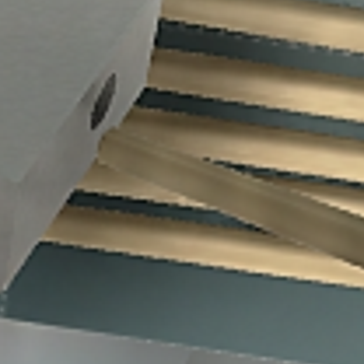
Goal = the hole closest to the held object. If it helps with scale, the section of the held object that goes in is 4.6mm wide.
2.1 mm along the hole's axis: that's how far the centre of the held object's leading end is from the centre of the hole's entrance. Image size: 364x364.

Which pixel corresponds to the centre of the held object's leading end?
(101, 143)
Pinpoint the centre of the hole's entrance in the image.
(103, 101)
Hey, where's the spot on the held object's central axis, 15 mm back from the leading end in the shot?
(232, 192)
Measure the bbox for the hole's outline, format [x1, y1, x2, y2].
[90, 73, 116, 130]
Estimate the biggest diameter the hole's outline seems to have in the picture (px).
60
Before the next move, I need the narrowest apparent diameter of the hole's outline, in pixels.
13
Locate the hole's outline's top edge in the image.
(115, 74)
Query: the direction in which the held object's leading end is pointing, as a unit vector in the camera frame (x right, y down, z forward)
[-0.93, -0.33, 0.17]
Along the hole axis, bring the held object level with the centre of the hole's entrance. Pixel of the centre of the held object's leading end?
(83, 135)
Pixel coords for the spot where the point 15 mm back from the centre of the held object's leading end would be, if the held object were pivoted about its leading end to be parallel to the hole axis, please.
(233, 194)
